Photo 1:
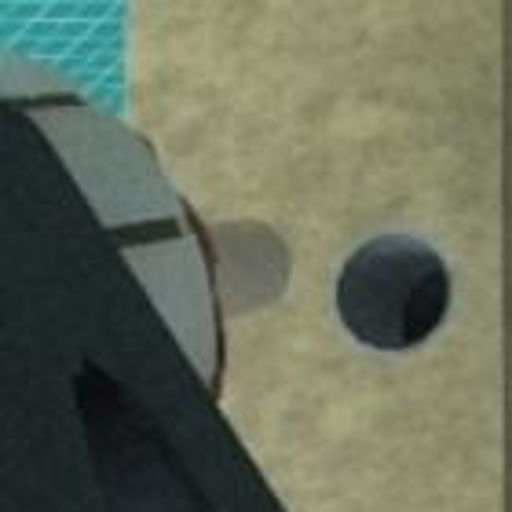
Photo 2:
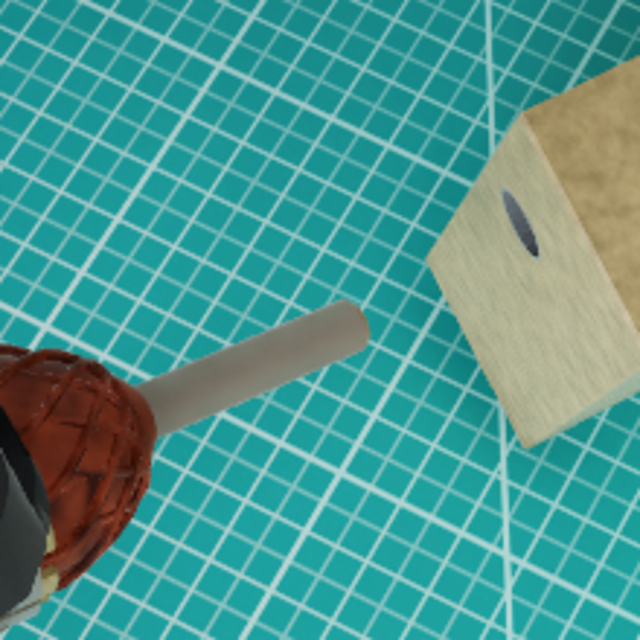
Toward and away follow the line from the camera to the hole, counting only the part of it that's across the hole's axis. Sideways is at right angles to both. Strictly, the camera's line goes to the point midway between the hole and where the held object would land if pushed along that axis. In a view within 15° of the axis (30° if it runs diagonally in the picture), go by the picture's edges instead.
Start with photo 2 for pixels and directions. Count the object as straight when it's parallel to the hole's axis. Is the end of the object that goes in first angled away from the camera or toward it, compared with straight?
away

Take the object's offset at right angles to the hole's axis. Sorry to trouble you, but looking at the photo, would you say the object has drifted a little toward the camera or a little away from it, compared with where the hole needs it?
toward

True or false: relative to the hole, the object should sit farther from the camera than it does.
True

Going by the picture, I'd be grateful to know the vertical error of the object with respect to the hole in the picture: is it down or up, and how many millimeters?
Down, 1.9 mm

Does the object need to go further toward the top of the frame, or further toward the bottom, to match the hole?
Further toward the top

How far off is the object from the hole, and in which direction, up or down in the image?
1.9 mm down

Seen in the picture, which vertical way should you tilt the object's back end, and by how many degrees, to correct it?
Down, 3°

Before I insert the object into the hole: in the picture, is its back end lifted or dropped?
Lifted
